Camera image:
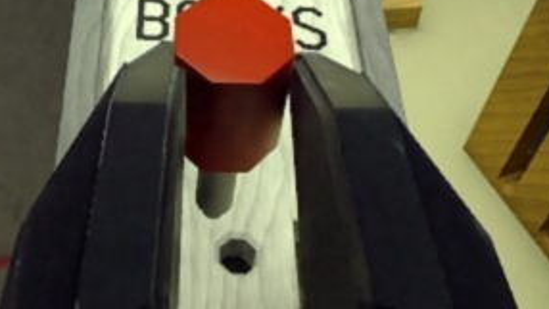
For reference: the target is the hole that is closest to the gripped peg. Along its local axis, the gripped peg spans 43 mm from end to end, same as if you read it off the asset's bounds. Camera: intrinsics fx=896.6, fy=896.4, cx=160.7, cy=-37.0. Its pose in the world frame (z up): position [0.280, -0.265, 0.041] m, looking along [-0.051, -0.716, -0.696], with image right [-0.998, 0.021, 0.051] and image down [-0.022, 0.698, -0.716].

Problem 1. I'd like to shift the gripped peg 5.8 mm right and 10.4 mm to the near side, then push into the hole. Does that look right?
No. That move goes the wrong way. Shift the gripped peg 5.8 mm right and 10.4 mm to the far side. Then guide it straight in.
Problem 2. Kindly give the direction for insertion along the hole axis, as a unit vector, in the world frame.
[0.00, 0.00, -1.00]
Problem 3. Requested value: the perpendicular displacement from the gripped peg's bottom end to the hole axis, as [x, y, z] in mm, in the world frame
[-8.3, -8.6, 0.0]
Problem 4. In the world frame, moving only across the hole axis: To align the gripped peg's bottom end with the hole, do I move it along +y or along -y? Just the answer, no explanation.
-y
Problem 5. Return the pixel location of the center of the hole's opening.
x=238, y=253
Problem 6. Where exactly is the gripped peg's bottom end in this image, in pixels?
x=212, y=211
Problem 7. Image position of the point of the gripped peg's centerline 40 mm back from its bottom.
x=232, y=50
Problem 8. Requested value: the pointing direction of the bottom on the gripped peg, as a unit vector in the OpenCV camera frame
[-0.02, 0.71, 0.70]
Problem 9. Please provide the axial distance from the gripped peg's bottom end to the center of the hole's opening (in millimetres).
30.0 mm
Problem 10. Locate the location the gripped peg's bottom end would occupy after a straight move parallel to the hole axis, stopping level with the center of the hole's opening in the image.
x=197, y=297
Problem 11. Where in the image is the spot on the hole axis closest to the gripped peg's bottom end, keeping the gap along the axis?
x=258, y=165
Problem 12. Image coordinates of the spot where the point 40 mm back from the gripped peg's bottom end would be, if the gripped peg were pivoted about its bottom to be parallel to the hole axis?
x=240, y=48
